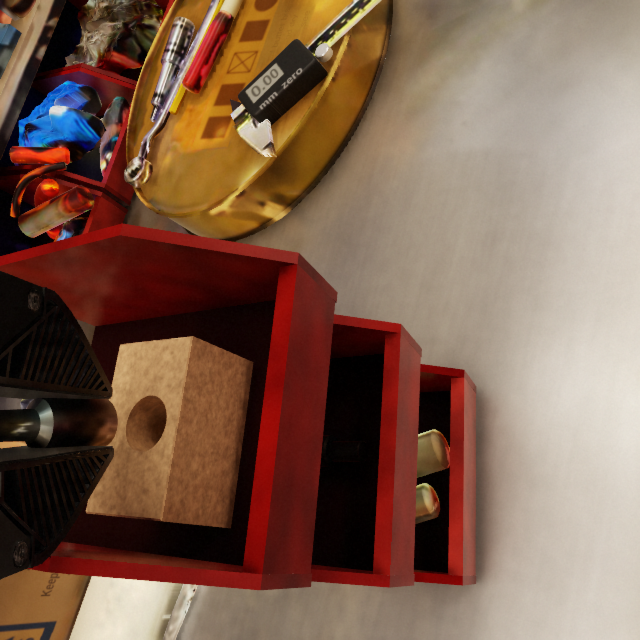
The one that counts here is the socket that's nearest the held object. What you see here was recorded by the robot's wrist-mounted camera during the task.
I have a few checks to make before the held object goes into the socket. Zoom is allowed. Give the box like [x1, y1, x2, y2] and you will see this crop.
[0, 320, 280, 600]
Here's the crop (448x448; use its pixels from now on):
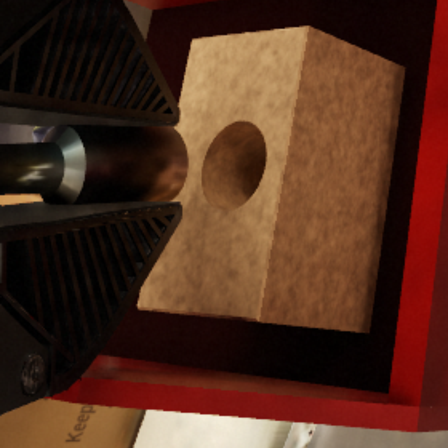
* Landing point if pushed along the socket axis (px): [211, 176]
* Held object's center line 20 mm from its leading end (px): [68, 167]
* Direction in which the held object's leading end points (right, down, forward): [0.56, 0.10, 0.82]
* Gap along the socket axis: 12.3 mm
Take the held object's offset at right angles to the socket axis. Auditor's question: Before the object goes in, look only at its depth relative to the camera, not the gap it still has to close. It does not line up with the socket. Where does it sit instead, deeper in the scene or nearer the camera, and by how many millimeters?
Deeper in the scene, 5.4 mm
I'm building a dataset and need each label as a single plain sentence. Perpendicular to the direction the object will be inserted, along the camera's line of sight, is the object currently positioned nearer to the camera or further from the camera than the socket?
It is positioned further from the camera.
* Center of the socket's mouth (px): [233, 165]
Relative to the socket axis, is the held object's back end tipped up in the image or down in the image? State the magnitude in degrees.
13 deg down
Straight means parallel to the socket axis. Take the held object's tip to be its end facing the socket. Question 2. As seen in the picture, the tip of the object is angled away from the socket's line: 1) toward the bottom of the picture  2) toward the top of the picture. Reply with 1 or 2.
2
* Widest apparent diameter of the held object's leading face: 78 px
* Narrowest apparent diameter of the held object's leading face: 49 px
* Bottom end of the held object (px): [163, 164]
